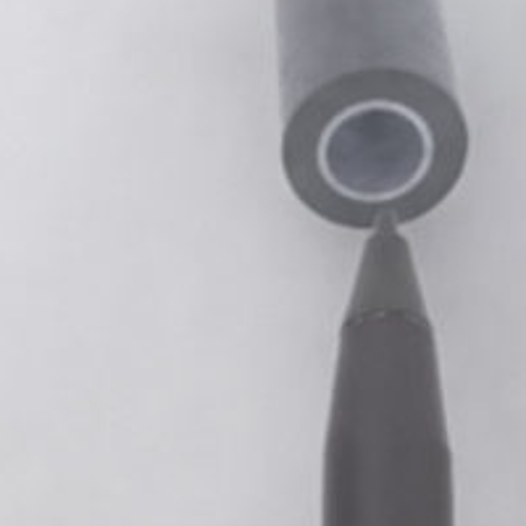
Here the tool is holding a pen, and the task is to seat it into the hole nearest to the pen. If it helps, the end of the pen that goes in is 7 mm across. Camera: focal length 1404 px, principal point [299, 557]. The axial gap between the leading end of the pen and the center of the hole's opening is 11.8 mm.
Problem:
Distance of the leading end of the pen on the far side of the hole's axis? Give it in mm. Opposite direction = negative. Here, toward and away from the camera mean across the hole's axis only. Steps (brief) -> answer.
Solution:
Leading end at [385, 209], hole at [375, 152]
Gap along the axis ≈ 11.8 mm
Pushed straight in, it lands at [374, 122]
Its miss has a component of 29.8 px closer to the camera
Scale that way ≈ 10.63 px/mm
Offset = 29.8 / 10.63 = 2.8 mm
=> -2.8

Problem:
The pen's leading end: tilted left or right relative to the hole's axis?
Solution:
Right

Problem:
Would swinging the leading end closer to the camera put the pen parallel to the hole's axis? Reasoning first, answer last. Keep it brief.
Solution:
Leading end at [385, 209]
20 mm back along its center line: [387, 438]
If it were straight, that would be at [408, 389]
The difference has a component of 52.2 px farther from the camera
At about 10.61 px/mm, that's 52.2 / 10.61 = 4.9 mm
Its tail end leans asin(4.9 / 20) = 14° that way, so its leading end points closer to the camera
=> No

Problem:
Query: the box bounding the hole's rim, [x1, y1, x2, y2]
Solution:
[326, 108, 424, 194]

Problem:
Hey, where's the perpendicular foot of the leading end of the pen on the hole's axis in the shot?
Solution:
[386, 240]
